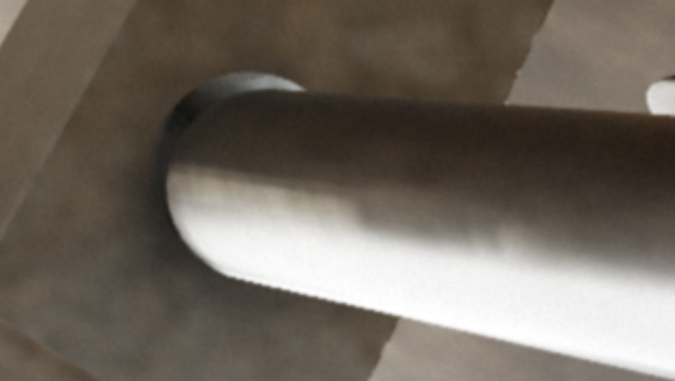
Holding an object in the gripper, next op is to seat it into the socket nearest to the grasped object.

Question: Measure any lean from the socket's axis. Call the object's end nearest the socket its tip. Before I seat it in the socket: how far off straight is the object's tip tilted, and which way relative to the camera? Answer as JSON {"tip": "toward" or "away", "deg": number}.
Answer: {"tip": "away", "deg": 7}
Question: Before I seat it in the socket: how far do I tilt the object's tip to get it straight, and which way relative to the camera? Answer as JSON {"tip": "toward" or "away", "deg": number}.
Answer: {"tip": "toward", "deg": 7}
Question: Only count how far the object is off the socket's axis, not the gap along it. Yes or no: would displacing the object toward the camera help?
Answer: No
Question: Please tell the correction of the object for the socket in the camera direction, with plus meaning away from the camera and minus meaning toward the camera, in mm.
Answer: +2 mm
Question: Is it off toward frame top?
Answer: No
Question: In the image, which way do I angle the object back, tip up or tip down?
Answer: Tip down
